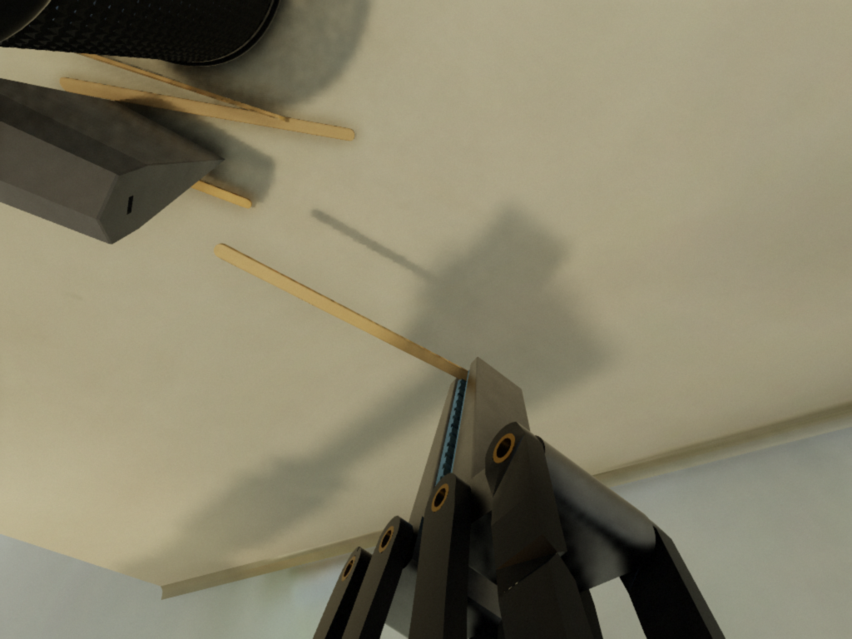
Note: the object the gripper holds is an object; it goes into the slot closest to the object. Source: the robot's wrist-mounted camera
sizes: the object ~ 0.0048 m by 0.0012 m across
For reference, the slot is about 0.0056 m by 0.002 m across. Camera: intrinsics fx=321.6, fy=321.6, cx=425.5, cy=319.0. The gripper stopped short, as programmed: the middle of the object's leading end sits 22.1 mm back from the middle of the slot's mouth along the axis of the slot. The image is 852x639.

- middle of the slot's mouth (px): (130, 205)
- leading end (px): (215, 247)
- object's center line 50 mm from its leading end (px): (357, 320)
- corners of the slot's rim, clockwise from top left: (128, 197), (133, 195), (131, 212), (126, 214)
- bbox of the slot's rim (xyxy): [126, 195, 133, 214]
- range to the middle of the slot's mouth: 12.7 cm
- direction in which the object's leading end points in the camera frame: [-0.83, -0.46, -0.32]
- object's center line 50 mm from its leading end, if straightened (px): (361, 309)
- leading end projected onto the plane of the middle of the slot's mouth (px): (131, 211)
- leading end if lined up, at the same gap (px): (215, 242)

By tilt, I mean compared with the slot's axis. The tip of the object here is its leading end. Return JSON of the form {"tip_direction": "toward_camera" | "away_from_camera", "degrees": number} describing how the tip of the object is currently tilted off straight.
{"tip_direction": "away_from_camera", "degrees": 3.5}

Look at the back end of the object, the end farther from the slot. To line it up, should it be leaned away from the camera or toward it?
Away

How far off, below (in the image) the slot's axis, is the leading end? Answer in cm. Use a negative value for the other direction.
0.16

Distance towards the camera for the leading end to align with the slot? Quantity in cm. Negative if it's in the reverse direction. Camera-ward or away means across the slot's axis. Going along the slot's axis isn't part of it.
0.21

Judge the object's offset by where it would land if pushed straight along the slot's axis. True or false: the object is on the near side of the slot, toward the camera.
False

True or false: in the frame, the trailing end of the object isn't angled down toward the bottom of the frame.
False

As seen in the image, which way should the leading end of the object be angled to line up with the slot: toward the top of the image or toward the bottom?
bottom

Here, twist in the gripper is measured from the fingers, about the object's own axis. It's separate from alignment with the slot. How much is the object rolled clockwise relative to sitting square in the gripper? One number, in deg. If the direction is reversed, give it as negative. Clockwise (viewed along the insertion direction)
9.1
